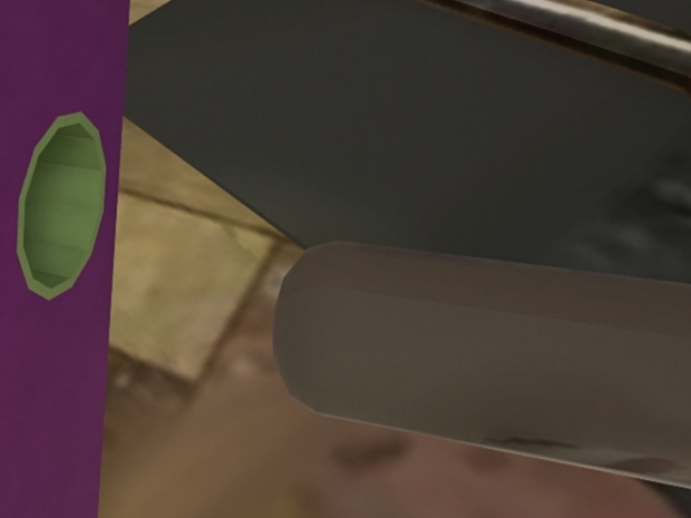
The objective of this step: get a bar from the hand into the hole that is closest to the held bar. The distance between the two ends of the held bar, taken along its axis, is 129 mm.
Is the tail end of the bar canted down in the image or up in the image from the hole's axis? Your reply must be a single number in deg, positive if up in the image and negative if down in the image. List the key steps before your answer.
Leading end at (271, 317)
30 mm back along its center line: (575, 369)
If it were straight, that would be at (581, 386)
The difference has a component of 14.3 px up in the image
At about 9.98 px/mm, that's 14.3 / 9.98 = 1.4 mm
Its tail end leans asin(1.4 / 30) = 3° that way, so its leading end points down in the image
So: 3
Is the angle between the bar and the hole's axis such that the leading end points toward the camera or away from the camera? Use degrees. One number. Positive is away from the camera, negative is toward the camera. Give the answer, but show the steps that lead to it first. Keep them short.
If it were straight, the bar would be seen about 77° from end-on
It's seen about 86° from end-on
Its tail end leans 86 - 77 = 9° away from the camera, so its leading end points toward the camera
So: -9
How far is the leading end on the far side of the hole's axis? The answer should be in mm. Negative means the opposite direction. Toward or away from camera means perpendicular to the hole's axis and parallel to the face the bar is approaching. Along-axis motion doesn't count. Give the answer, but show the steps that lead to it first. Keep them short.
Leading end at (271, 317), hole at (65, 206)
Gap along the axis ≈ 25.0 mm
Pushed straight in, it lands at (79, 274)
Its miss has a component of 27.5 px away from the camera
Scale that way ≈ 3.39 px/mm
Offset = 27.5 / 3.39 = 8.1 mm
So: 8.1
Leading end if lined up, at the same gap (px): (268, 242)
